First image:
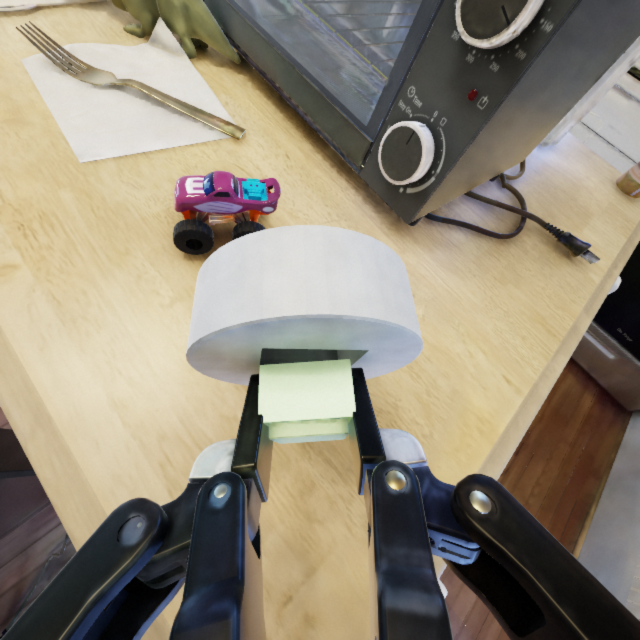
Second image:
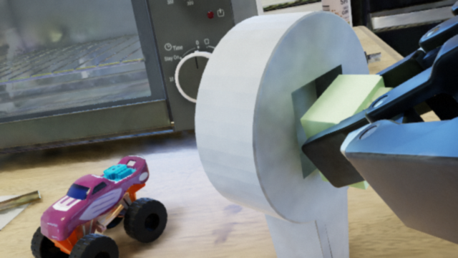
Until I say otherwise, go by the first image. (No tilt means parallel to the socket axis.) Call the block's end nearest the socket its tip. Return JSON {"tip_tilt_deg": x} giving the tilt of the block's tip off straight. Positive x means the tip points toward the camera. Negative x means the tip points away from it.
{"tip_tilt_deg": -2}
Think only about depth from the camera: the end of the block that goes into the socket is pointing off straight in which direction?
Away from the camera
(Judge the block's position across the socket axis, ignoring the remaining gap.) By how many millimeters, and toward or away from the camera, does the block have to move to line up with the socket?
3.1 mm toward the camera.
